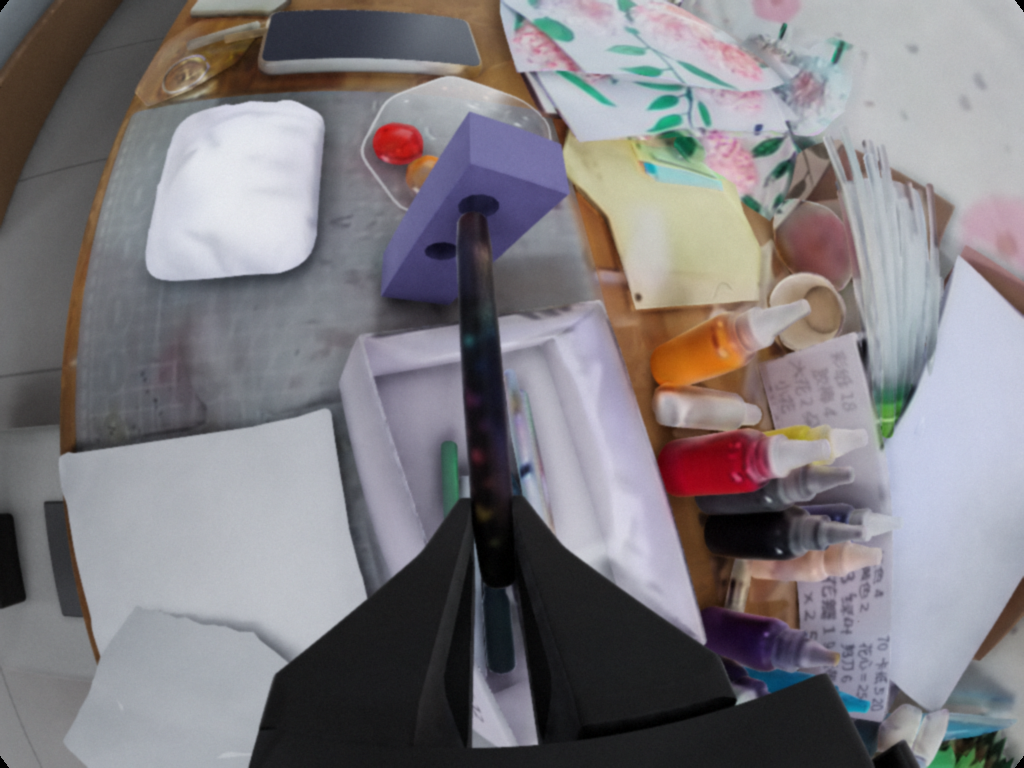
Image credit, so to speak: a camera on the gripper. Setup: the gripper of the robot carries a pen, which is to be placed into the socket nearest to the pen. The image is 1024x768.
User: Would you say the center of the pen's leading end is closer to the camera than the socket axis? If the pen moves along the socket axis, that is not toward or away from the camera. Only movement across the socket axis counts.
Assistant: yes

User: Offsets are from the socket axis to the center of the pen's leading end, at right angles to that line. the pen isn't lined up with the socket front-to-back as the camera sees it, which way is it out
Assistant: forward, toward the camera

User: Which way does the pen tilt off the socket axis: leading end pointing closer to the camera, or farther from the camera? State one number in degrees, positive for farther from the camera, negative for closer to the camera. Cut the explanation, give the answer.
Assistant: 0

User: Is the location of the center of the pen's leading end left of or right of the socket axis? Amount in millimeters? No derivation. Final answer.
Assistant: 2 mm left
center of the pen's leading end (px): [472, 216]
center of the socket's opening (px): [478, 206]
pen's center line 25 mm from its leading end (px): [476, 284]
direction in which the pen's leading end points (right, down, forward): [-0.09, -0.97, 0.22]
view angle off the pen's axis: 55°
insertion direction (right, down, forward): [-0.07, -0.97, 0.22]
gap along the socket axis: 7 mm
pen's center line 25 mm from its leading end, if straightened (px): [474, 284]
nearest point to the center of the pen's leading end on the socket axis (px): [479, 223]
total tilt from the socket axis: 1°
